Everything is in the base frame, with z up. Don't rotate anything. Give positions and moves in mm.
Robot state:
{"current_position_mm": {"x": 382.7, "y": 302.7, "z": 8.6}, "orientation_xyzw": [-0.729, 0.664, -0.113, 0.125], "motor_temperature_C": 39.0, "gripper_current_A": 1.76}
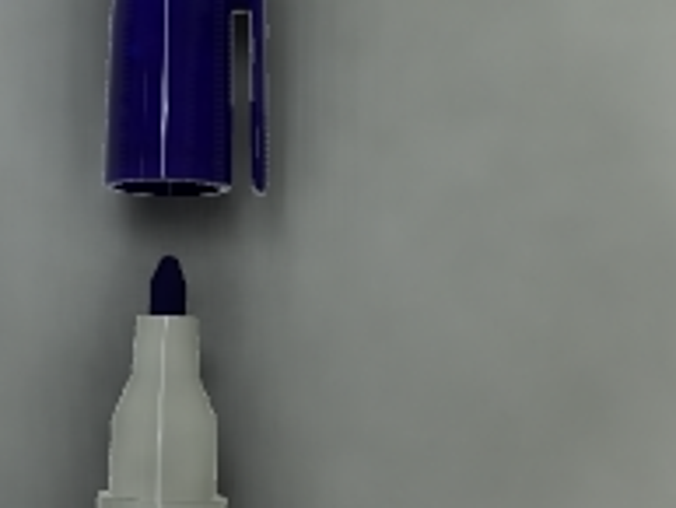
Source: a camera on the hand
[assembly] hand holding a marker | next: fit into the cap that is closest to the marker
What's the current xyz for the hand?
{"x": 382.7, "y": 302.7, "z": 8.6}
